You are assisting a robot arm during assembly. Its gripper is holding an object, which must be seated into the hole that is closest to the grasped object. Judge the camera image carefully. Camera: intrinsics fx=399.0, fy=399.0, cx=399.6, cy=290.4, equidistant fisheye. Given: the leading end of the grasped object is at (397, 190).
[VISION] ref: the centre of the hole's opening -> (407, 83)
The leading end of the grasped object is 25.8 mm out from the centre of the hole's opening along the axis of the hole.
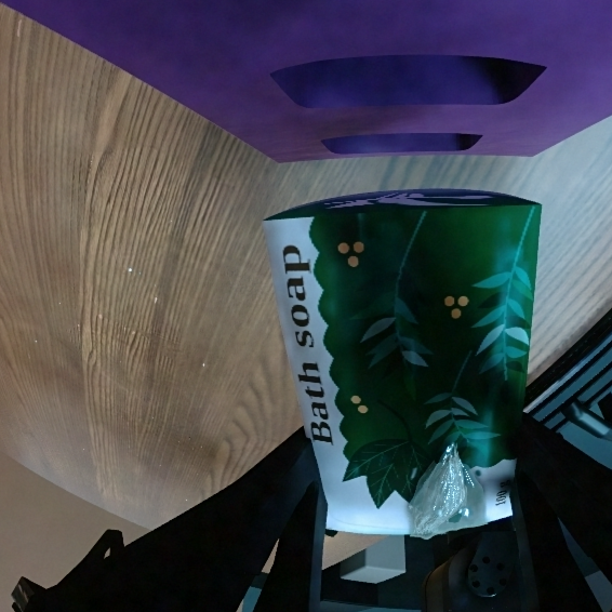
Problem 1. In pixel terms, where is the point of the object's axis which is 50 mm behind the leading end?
(411, 401)
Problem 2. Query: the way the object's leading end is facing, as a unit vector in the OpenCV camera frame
[-0.07, -0.95, -0.30]
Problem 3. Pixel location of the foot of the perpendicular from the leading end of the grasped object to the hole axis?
(411, 193)
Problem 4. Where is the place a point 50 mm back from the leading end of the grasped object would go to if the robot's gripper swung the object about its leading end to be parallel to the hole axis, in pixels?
(405, 419)
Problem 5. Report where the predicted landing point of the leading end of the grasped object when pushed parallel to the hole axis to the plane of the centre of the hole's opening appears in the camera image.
(393, 73)
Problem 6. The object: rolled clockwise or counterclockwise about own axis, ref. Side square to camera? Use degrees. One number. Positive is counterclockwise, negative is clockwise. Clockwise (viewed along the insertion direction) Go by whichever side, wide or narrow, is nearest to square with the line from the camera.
0
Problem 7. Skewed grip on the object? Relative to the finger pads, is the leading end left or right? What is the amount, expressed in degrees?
left, 1°
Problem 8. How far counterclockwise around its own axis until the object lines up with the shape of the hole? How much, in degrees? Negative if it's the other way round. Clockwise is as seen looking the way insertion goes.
-1
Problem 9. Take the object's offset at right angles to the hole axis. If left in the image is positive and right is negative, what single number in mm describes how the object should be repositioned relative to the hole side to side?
-2.9 mm
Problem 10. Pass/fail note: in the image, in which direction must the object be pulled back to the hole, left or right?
Right
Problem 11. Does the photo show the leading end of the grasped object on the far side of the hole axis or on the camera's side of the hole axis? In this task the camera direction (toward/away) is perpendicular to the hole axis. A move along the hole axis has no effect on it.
camera's side
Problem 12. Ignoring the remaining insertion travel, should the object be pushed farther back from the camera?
Yes.
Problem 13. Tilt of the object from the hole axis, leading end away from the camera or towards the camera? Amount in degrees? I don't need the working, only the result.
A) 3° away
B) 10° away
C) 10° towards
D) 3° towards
C
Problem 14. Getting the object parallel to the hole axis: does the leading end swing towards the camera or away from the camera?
away
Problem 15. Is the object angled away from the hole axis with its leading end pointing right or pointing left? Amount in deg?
left, 2°
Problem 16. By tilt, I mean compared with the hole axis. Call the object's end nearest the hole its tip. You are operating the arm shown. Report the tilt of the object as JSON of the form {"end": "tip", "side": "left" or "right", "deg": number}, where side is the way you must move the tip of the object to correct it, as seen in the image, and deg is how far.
{"end": "tip", "side": "right", "deg": 2}
